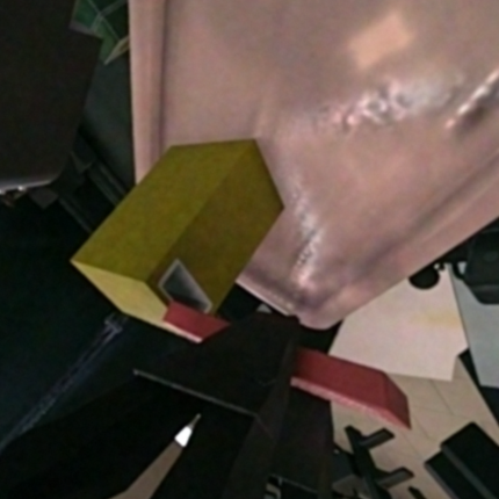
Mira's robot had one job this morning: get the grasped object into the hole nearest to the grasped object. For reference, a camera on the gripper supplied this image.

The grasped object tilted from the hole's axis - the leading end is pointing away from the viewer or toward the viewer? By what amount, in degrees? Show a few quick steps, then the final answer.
If it were straight, the grasped object would be seen about 46° from end-on
It's seen about 45° from end-on
Its back end leans 46 - 45 = 1° toward the viewer, so its leading end points away from the viewer
Answer: 1 deg away
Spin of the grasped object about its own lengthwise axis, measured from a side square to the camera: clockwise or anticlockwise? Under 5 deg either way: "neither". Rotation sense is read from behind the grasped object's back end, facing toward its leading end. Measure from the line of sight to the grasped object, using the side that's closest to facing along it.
clockwise
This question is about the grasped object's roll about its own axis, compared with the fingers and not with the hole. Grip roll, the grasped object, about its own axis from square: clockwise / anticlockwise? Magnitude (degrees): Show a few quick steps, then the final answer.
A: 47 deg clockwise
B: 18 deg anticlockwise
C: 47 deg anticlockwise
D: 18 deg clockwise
Across its leading end, its midline runs from [180, 332] to [191, 312]
Square in the fingers, that would run from [178, 330] to [192, 314]
So it's rolled about 18° anticlockwise
Answer: B
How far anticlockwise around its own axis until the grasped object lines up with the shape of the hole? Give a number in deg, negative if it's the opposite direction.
-13
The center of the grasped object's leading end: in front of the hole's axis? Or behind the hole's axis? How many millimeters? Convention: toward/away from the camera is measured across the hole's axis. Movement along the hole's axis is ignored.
4.6 mm in front
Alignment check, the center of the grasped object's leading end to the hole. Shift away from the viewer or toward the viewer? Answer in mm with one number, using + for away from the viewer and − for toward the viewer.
4.6
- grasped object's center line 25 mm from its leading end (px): [235, 341]
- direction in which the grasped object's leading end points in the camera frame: [-0.69, -0.20, 0.69]
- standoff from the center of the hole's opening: 8.7 mm
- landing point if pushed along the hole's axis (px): [171, 316]
